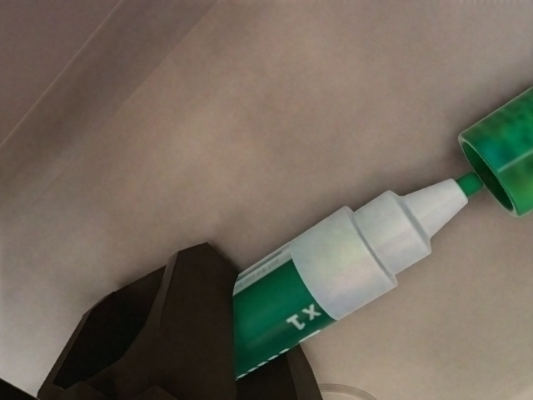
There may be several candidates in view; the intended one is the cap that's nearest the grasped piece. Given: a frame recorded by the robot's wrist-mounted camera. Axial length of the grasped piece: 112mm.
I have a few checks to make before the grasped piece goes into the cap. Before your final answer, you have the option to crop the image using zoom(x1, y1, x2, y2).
zoom(293, 100, 533, 340)
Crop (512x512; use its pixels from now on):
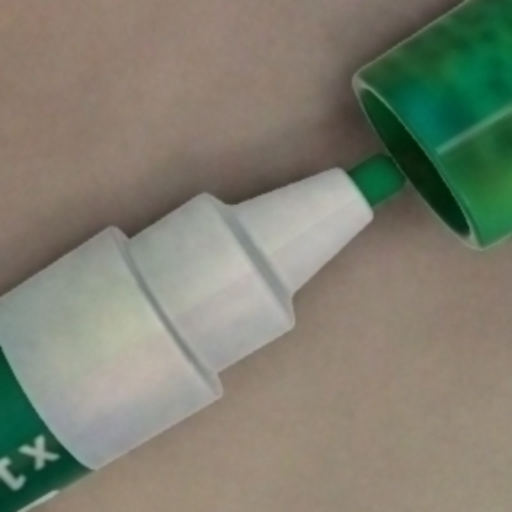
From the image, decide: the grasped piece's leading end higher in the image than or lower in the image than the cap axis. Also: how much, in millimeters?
0.3 mm higher
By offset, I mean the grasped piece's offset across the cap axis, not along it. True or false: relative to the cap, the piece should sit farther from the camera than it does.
False
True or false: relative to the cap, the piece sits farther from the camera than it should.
True
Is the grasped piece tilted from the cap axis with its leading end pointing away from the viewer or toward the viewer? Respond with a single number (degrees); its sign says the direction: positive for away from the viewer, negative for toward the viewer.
0
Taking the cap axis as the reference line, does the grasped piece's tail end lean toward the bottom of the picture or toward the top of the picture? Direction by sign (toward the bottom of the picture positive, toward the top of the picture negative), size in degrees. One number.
1
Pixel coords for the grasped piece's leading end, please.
[395, 167]
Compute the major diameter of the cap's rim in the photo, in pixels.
180
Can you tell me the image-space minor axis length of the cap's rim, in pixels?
27
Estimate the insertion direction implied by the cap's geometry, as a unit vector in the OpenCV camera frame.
[0.80, -0.54, -0.24]
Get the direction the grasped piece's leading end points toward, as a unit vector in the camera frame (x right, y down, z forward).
[0.80, -0.55, -0.23]
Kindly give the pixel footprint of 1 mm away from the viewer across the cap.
1.9
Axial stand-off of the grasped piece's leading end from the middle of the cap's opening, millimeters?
1.0 mm
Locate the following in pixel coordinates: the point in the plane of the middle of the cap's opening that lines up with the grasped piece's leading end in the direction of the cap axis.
[406, 161]
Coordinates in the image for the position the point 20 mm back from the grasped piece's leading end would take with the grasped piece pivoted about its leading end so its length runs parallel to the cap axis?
[185, 294]
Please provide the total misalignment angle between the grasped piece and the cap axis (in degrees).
1
